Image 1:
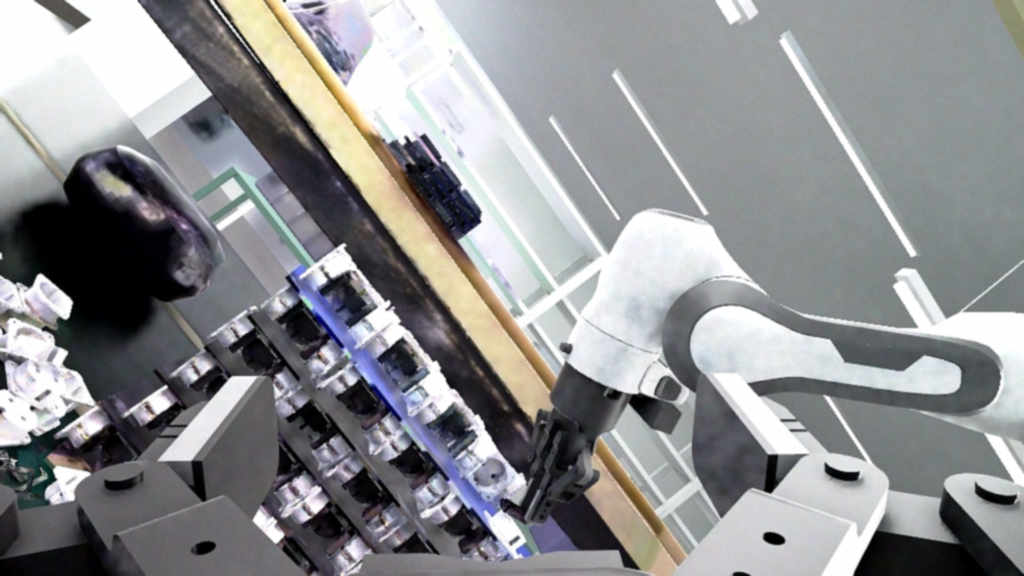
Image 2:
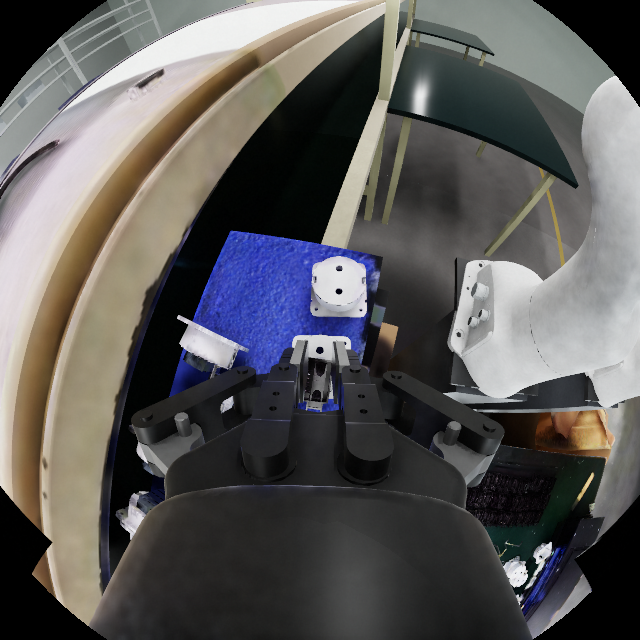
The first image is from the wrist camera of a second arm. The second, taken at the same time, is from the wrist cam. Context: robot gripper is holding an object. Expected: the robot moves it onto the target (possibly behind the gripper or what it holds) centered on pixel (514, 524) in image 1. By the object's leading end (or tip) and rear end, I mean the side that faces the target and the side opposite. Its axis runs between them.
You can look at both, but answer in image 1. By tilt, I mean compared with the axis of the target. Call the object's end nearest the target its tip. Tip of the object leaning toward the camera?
No

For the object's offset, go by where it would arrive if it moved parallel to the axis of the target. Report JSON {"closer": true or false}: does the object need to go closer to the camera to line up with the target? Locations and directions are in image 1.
{"closer": false}

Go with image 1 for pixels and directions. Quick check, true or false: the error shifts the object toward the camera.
True

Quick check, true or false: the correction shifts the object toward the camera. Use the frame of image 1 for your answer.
False

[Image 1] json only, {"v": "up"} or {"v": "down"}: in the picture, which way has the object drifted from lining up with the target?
{"v": "up"}

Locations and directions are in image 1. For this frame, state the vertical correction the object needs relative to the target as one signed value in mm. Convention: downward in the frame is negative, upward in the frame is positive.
-10.3 mm

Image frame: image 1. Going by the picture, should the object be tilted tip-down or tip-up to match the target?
tip-up
